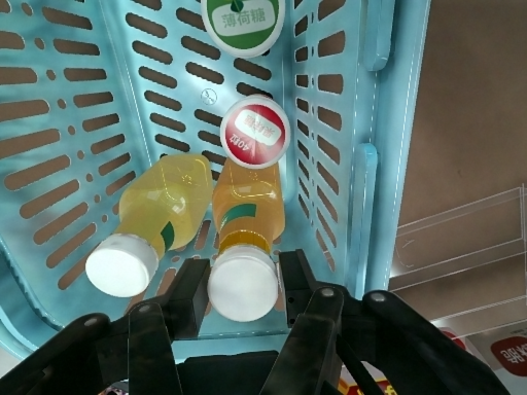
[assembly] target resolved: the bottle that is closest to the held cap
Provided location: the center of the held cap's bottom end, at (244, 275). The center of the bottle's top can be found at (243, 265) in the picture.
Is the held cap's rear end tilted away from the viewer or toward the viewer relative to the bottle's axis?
Toward

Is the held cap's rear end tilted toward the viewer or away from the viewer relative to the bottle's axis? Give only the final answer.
Toward

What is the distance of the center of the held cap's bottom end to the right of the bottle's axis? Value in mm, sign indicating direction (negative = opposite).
1.6

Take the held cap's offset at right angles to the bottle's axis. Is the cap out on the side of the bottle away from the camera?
Yes

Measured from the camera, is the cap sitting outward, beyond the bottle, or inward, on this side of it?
Outward
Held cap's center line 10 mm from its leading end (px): (243, 283)
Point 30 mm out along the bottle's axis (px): (238, 302)
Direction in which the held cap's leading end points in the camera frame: [-0.02, -0.17, 0.98]
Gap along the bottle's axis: 7.4 mm
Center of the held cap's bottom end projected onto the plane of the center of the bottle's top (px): (245, 267)
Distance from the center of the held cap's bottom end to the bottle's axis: 2.3 mm
